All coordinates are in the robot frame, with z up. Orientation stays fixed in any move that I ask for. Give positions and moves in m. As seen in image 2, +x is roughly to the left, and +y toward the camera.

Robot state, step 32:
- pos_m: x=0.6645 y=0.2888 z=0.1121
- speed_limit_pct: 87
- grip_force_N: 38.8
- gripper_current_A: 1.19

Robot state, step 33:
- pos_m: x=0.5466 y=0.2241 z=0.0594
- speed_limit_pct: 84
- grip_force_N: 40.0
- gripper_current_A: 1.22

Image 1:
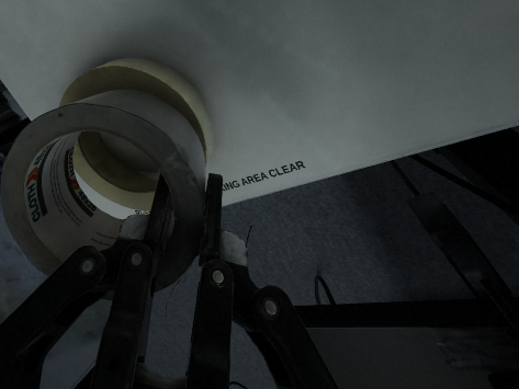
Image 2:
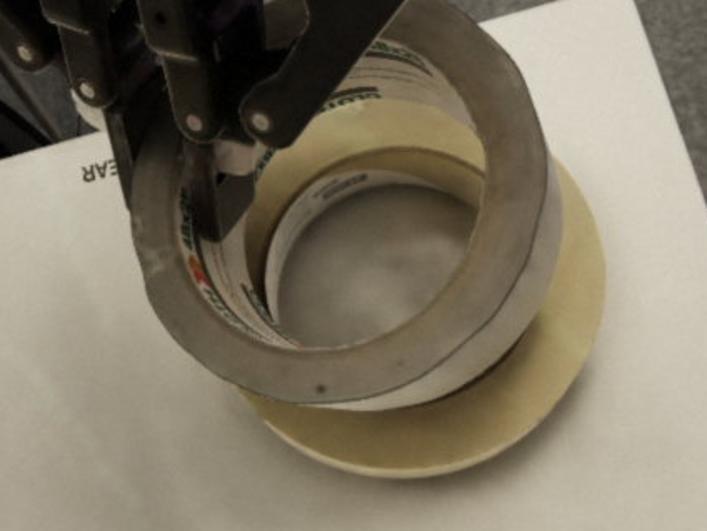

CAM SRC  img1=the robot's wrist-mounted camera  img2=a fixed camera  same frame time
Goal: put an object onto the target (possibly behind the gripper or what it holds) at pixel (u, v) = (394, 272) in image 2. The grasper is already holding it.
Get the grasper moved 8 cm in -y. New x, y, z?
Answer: x=0.5466 y=0.1441 z=0.0594
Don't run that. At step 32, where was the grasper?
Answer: x=0.6645 y=0.2888 z=0.1121
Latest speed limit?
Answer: 84%
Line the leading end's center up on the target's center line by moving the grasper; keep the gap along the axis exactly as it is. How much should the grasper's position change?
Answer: x=-0.0072 y=0.0067 z=0.0000
